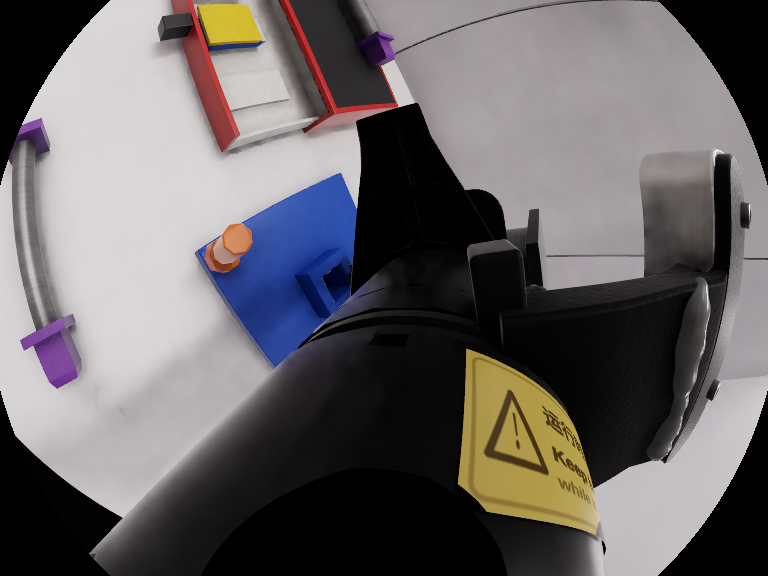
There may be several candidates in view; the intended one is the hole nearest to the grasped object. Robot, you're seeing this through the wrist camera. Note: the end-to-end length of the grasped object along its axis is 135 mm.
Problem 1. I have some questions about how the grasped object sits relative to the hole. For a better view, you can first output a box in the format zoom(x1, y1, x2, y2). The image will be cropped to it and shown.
zoom(300, 230, 400, 330)
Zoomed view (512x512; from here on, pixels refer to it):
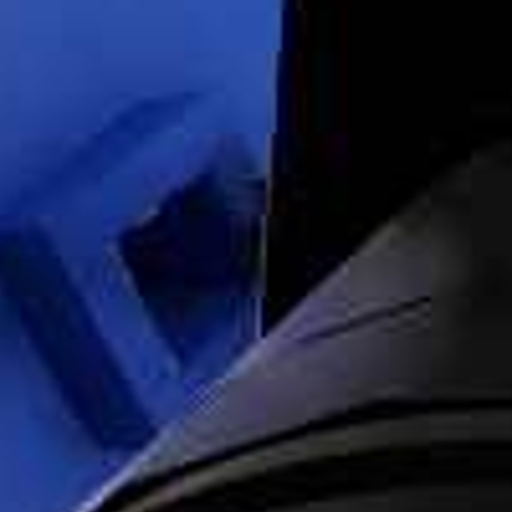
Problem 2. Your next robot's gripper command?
Move the grasped object 2.1 mm toward the bottom of the picture and 10.9 mm nearer to the camera. Then slide it straight in.
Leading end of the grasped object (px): [281, 249]
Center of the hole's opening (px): [194, 267]
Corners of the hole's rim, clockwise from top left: [112, 246], [207, 163], [269, 286], [182, 374]
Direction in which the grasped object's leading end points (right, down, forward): [-0.79, 0.04, 0.61]
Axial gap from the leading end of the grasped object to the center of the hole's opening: 7.6 mm
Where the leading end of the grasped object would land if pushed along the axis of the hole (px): [246, 251]
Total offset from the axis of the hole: 11.1 mm
